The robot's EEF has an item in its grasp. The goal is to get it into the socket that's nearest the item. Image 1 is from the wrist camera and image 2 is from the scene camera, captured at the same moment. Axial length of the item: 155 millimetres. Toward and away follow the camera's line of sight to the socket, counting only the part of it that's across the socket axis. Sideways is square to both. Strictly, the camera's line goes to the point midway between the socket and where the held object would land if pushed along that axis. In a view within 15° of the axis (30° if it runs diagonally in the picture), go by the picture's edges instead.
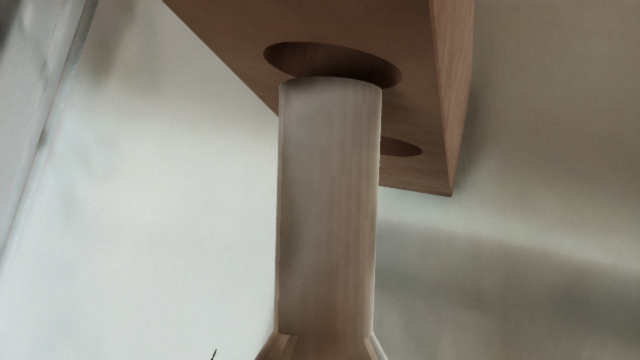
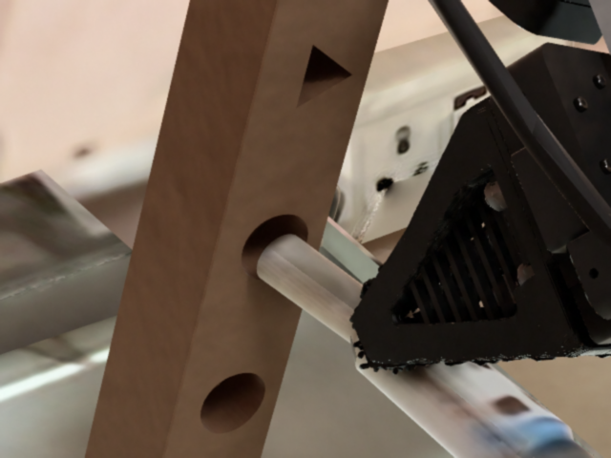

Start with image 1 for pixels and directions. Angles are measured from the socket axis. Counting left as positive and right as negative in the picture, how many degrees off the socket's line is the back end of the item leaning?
-7°
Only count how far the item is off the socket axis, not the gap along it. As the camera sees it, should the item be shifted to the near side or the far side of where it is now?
the near side
